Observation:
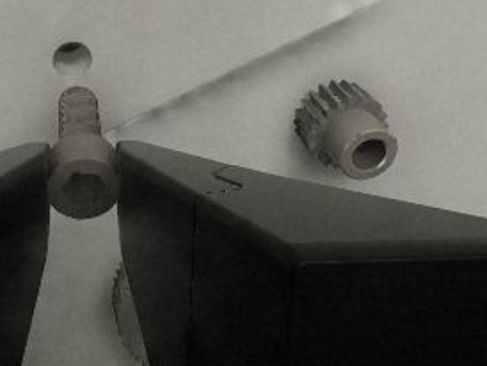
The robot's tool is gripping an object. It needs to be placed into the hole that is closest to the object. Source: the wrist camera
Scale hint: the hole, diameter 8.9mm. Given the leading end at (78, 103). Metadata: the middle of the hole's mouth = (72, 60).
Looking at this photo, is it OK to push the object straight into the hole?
Not yet. Swing the object's rear end 4° right, pivoting on its leading end. Shift the object 1 mm right and 2 mm to the near side. Then slide it straight in.
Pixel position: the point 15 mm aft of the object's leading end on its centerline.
(80, 144)
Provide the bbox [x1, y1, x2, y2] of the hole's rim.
[53, 42, 91, 77]
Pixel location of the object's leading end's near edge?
(74, 85)
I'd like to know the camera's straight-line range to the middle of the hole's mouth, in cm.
14.5 cm
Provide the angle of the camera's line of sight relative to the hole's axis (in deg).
27
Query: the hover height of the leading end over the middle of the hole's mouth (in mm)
17
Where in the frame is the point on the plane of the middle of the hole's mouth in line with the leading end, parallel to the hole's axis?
(70, 67)
